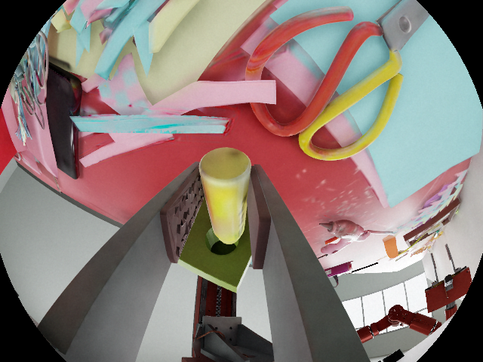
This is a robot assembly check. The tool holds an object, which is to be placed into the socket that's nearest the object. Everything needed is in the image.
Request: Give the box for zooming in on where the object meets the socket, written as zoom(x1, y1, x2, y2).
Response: zoom(180, 140, 300, 260)
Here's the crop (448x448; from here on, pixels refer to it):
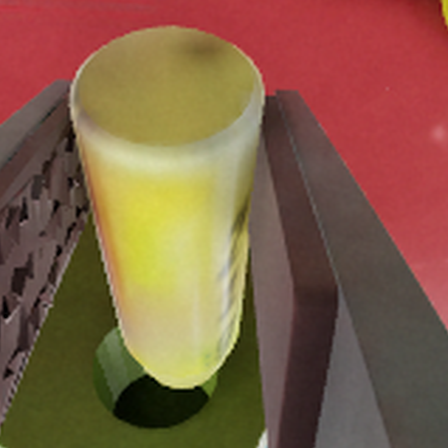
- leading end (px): [182, 353]
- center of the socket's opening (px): [154, 369]
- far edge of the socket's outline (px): [147, 314]
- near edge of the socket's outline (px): [161, 428]
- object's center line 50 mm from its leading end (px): [174, 230]
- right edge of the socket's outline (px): [216, 361]
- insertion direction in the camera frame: [-0.03, 0.66, 0.75]
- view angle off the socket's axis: 22.4 deg
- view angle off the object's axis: 23.1 deg
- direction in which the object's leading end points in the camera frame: [-0.03, 0.65, 0.76]
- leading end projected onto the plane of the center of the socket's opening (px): [182, 354]

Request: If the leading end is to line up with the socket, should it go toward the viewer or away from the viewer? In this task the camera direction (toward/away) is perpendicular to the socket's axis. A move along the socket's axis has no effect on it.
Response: toward
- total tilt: 0.5 deg
